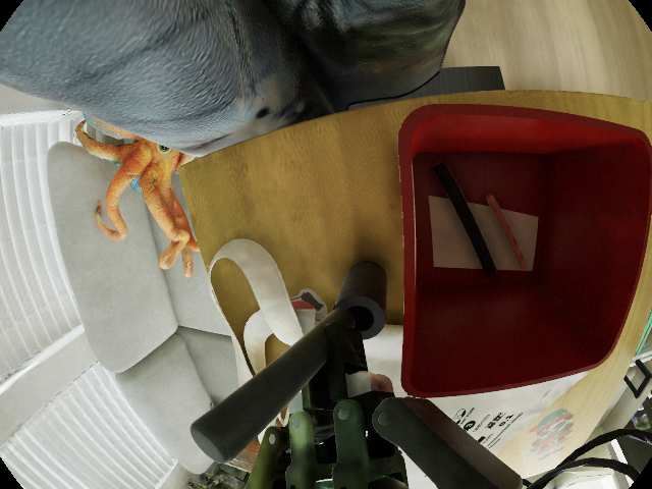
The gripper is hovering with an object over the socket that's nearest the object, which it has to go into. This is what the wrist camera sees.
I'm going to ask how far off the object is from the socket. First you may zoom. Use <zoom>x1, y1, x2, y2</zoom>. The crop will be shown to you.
<zoom>280, 250, 430, 400</zoom>
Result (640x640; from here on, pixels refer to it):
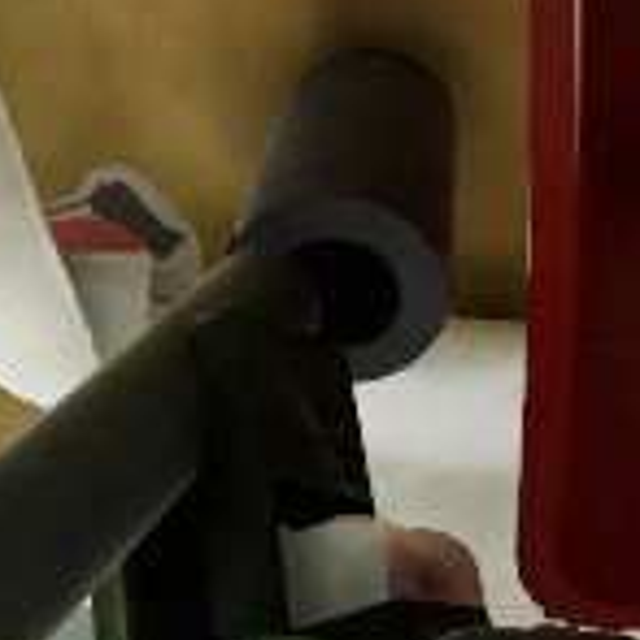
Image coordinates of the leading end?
(270, 297)
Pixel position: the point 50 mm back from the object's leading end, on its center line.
(86, 480)
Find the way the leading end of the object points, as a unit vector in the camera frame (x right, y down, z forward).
[0.42, -0.13, 0.90]
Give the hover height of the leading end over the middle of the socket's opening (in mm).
4.9 mm
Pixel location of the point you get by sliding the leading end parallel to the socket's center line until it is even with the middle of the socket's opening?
(276, 278)
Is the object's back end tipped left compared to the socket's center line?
Yes
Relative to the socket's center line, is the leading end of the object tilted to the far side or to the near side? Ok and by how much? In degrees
Far side, 7 degrees
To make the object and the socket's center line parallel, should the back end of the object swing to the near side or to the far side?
Far side
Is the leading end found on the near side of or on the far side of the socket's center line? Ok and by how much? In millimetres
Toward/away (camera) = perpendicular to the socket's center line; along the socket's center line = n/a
Near side, 0.5 mm
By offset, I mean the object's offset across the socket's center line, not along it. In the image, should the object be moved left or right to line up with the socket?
Right
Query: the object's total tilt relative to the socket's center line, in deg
15 degrees
